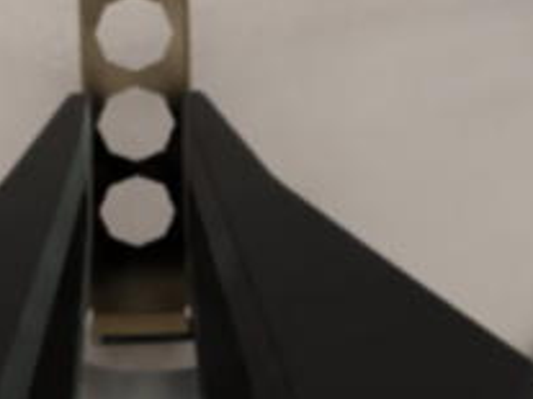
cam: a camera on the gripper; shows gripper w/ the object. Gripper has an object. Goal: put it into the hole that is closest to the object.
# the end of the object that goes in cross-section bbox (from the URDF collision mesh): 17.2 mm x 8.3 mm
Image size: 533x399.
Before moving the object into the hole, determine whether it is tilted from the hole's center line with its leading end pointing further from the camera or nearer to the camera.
further
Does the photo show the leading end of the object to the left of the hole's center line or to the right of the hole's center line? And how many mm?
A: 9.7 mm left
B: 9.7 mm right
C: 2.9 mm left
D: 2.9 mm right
C
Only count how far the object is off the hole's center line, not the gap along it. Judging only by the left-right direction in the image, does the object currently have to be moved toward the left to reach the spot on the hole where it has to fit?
No
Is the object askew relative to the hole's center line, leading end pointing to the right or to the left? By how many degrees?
left, 1 degree
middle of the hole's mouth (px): (156, 330)
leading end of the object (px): (139, 323)
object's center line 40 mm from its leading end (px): (136, 93)
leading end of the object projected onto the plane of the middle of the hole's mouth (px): (140, 339)
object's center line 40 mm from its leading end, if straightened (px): (132, 89)
